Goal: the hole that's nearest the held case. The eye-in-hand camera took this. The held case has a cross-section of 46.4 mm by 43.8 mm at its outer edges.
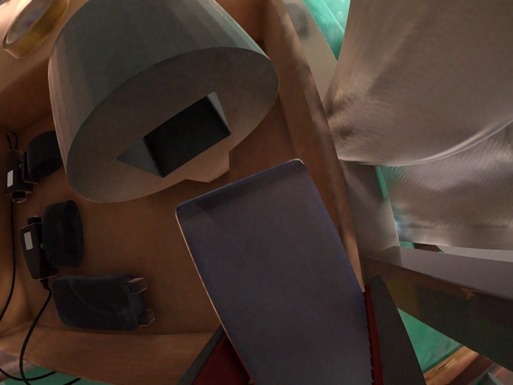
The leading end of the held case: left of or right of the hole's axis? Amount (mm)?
8.6 mm right
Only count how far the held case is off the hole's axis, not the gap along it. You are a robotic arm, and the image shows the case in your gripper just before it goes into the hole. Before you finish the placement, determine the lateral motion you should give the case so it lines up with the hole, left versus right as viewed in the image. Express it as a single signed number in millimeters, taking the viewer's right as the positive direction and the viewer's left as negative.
-8.6 mm
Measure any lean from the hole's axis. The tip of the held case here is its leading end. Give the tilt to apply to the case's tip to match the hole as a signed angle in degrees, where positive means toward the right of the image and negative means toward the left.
-8°
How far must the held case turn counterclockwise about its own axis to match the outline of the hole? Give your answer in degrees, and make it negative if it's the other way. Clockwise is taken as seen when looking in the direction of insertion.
10
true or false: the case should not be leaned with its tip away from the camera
true
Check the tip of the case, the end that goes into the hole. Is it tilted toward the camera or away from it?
Away from it
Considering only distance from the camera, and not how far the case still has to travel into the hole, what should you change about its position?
Move it farther from the camera
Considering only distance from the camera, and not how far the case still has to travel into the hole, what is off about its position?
It is too close to the camera
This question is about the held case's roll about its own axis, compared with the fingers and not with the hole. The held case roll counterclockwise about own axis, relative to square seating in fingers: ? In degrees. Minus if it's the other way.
-33
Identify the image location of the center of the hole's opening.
(182, 143)
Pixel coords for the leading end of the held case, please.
(237, 196)
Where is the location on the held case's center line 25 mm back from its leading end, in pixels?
(263, 254)
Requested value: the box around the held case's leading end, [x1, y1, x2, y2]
[171, 154, 300, 223]
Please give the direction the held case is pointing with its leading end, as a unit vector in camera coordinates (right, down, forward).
[-0.40, -0.90, 0.19]
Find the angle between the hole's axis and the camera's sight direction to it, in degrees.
65
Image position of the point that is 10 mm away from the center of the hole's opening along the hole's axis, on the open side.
(192, 161)
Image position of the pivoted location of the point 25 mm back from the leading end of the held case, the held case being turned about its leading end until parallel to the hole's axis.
(270, 250)
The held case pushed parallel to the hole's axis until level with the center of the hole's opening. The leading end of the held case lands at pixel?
(197, 129)
